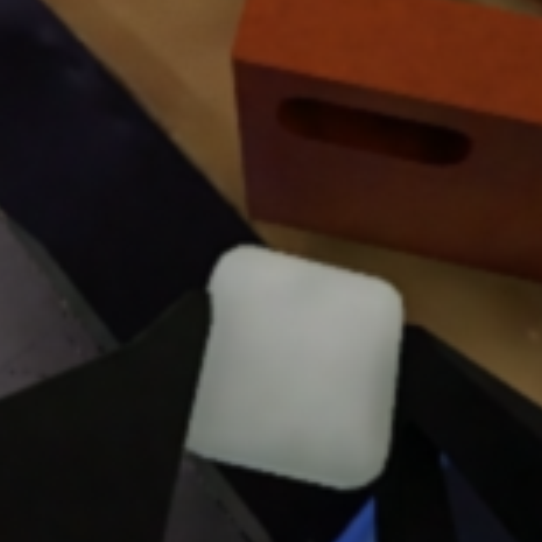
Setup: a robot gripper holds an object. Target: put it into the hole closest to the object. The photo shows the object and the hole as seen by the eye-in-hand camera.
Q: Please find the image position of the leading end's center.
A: (311, 269)
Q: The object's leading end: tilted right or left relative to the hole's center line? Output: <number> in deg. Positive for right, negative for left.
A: -2
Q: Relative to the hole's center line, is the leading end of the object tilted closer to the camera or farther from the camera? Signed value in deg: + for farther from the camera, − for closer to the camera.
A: +11
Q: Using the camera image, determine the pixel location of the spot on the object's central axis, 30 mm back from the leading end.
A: (274, 470)
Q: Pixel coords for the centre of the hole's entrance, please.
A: (372, 133)
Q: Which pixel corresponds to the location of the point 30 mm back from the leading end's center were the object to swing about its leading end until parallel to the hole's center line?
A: (268, 471)
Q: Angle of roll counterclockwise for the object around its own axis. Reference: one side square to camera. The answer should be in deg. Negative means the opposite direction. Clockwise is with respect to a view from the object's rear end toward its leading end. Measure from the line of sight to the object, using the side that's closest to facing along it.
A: -9
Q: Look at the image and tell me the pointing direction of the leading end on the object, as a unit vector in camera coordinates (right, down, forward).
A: [0.17, -0.83, 0.54]
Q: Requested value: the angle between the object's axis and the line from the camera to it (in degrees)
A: 67°
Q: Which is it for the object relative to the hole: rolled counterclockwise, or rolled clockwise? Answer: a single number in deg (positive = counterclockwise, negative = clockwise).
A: -9
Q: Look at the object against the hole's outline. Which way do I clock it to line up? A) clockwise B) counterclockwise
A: B
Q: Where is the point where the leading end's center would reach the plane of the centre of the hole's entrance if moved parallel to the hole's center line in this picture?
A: (340, 135)
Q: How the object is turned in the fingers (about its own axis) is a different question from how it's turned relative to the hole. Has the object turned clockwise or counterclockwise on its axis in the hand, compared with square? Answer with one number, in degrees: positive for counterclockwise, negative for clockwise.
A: +1
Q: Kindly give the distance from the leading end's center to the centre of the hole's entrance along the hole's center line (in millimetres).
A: 24 mm
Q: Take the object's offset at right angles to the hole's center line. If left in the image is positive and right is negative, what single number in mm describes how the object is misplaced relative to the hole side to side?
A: +5 mm
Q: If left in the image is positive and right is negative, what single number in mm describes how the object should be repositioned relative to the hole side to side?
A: -5 mm
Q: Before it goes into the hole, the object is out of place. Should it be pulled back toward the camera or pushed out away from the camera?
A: Pulled back
